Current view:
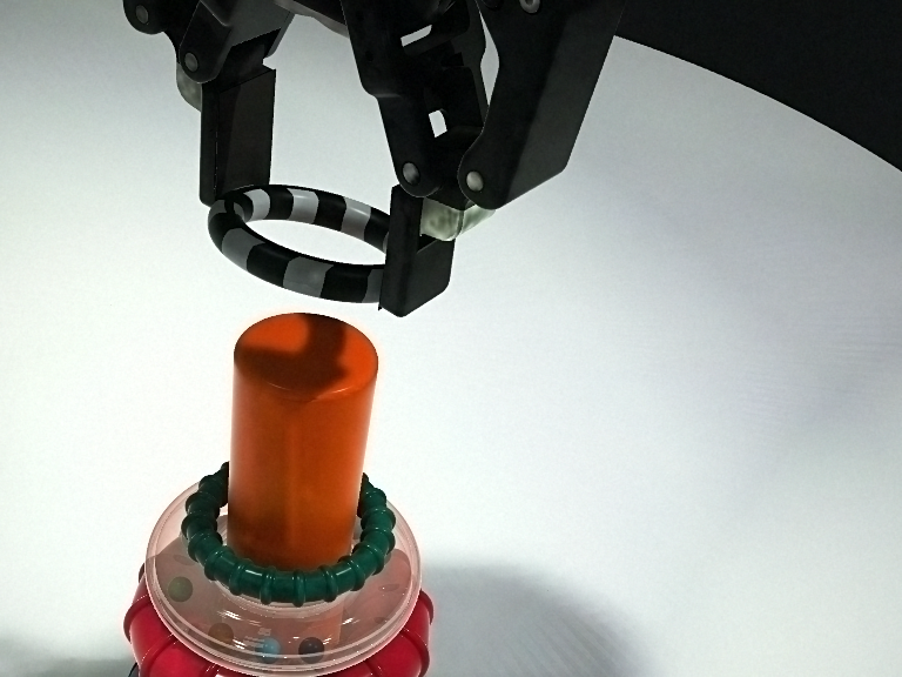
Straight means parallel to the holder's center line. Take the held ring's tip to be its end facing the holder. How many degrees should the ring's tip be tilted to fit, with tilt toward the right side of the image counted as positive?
9°
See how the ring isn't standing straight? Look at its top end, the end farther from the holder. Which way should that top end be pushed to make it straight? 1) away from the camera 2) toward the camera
2
